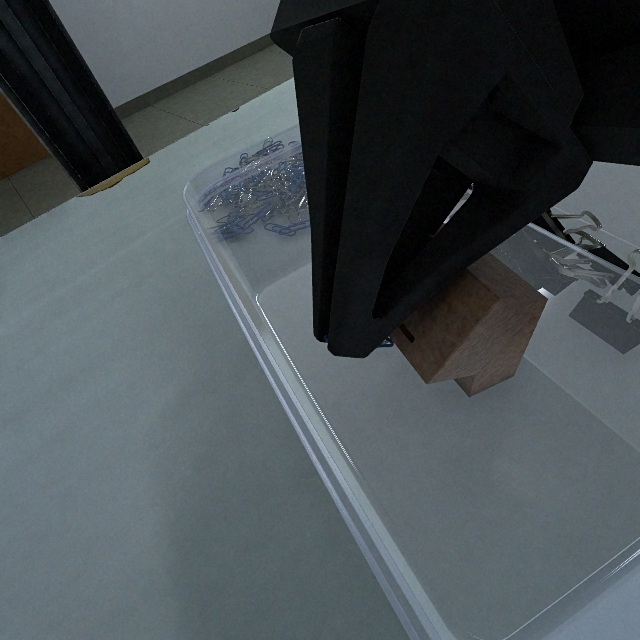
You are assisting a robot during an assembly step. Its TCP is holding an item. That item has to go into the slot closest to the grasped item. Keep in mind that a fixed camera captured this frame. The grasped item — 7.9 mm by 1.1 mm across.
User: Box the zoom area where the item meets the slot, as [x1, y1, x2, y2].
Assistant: [370, 310, 470, 410]
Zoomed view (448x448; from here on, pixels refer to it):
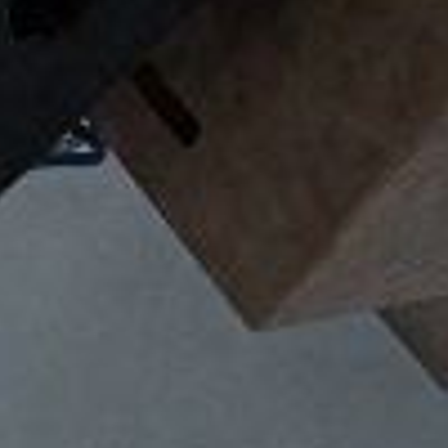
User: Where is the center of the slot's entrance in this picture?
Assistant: (161, 98)
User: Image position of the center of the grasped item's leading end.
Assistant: (93, 136)
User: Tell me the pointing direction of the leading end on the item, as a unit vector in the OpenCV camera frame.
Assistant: [0.80, 0.03, 0.60]
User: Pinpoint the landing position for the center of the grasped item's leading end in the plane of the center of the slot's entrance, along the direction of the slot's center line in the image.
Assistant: (132, 132)
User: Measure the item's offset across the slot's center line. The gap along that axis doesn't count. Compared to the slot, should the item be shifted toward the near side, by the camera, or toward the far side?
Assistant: Toward the near side, 3.3 mm.
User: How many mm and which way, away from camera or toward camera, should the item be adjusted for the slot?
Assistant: 3.3 mm toward the camera.
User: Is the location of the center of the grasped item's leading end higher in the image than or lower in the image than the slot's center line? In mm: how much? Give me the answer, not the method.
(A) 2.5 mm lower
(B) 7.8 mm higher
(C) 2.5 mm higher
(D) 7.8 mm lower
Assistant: A
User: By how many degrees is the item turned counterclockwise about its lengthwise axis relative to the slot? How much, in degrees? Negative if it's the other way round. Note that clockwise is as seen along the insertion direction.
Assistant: 14
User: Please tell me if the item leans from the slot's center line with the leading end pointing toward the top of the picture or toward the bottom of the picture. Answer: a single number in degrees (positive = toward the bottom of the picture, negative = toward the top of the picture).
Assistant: 3
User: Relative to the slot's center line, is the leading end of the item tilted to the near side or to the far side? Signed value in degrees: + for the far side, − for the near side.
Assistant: 2
